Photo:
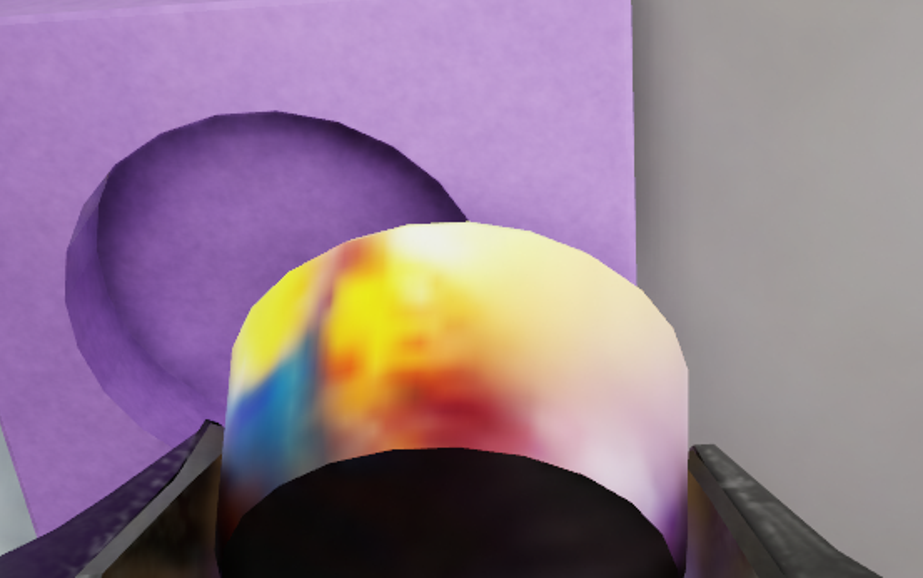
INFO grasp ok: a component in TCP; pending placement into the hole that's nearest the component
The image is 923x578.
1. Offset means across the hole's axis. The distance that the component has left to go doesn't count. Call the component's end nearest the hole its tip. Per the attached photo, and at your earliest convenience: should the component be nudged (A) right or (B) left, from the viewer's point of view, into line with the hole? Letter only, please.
B

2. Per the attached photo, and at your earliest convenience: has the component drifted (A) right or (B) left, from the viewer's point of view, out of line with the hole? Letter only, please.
A

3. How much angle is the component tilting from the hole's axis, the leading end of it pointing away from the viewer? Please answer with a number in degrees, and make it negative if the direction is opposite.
-13

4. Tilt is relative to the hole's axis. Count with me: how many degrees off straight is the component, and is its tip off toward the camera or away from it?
13 degrees, toward the camera.

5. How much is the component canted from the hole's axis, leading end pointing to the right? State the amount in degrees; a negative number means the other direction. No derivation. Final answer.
-2

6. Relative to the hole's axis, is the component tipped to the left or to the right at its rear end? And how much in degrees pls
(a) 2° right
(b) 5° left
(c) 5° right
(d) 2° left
a

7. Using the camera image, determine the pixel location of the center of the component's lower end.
(460, 381)

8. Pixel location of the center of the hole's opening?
(281, 311)

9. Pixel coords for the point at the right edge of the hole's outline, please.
(492, 346)

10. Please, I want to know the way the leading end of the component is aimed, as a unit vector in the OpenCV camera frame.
[0.01, -0.66, 0.75]

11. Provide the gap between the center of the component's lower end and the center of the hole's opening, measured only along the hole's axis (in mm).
15.8

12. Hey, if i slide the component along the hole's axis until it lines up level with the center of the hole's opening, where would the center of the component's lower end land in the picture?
(463, 315)
